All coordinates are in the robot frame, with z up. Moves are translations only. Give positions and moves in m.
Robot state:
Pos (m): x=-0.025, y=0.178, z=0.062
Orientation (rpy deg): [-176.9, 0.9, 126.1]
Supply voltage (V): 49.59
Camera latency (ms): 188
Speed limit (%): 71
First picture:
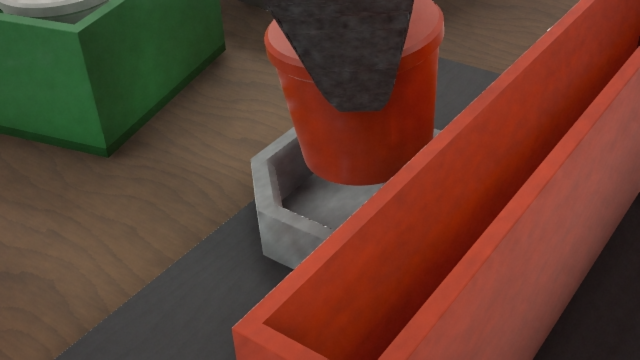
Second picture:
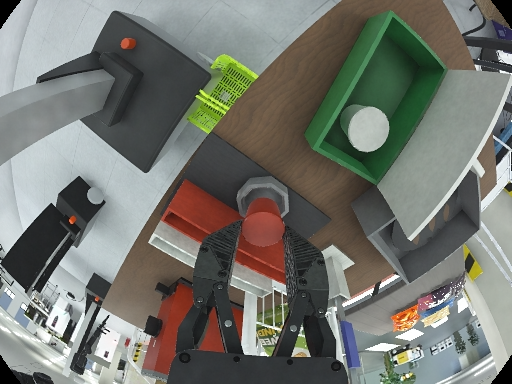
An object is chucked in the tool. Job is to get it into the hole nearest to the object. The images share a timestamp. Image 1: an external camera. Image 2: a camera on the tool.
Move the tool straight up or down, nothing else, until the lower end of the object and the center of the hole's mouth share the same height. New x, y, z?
x=-0.025, y=0.178, z=0.056

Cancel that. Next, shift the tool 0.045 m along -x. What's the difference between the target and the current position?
x=-0.045, y=0.000, z=0.000

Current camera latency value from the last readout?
188 ms
